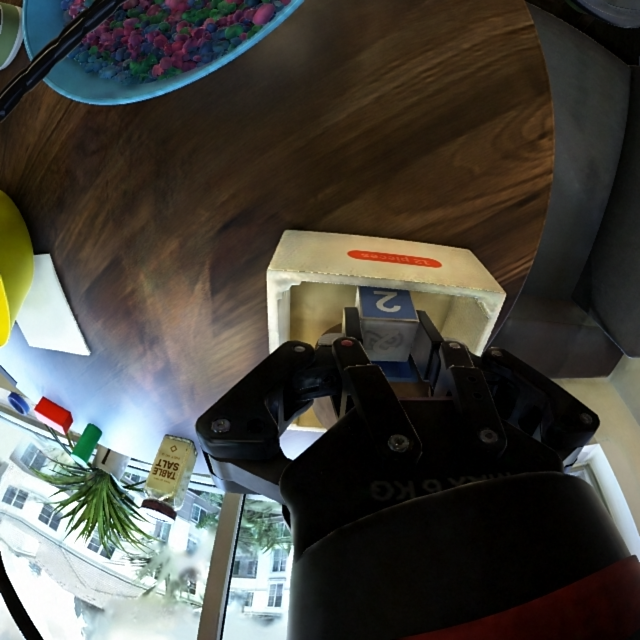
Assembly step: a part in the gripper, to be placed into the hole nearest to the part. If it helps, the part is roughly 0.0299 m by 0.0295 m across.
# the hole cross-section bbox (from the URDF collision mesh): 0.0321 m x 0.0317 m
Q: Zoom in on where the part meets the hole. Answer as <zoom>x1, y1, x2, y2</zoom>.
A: <zoom>320, 270, 440, 390</zoom>
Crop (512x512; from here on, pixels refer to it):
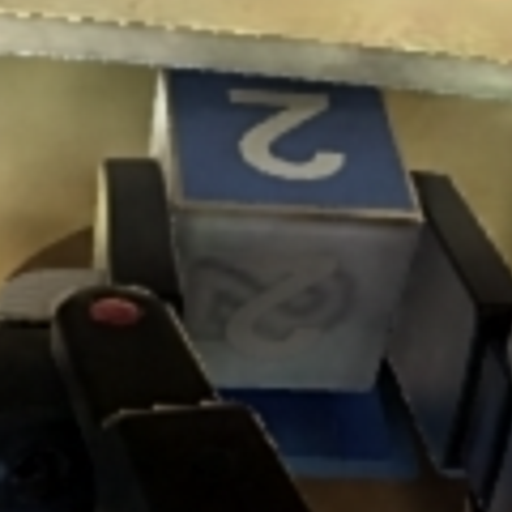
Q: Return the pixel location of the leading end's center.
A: (250, 312)
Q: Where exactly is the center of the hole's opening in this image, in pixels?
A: (256, 368)
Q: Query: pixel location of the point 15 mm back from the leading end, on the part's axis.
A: (268, 227)
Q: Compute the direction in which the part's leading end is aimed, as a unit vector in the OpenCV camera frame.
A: [-0.03, 0.77, 0.64]
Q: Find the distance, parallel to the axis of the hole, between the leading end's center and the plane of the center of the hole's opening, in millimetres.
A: 1.5 mm
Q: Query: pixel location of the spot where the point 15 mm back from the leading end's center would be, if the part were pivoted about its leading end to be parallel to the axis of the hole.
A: (270, 221)
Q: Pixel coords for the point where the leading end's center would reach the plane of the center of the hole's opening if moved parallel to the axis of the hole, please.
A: (248, 320)
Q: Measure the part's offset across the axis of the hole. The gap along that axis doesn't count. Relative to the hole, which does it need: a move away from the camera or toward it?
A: toward
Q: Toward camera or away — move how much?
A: 9.4 mm toward the camera.
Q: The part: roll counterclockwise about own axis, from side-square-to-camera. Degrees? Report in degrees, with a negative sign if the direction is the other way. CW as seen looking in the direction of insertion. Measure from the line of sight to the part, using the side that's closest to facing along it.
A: 14
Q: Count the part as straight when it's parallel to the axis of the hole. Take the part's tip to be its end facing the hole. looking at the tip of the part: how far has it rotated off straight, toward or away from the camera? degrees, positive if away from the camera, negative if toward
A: +5°
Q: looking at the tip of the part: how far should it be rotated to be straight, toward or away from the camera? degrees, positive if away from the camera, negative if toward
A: -5°
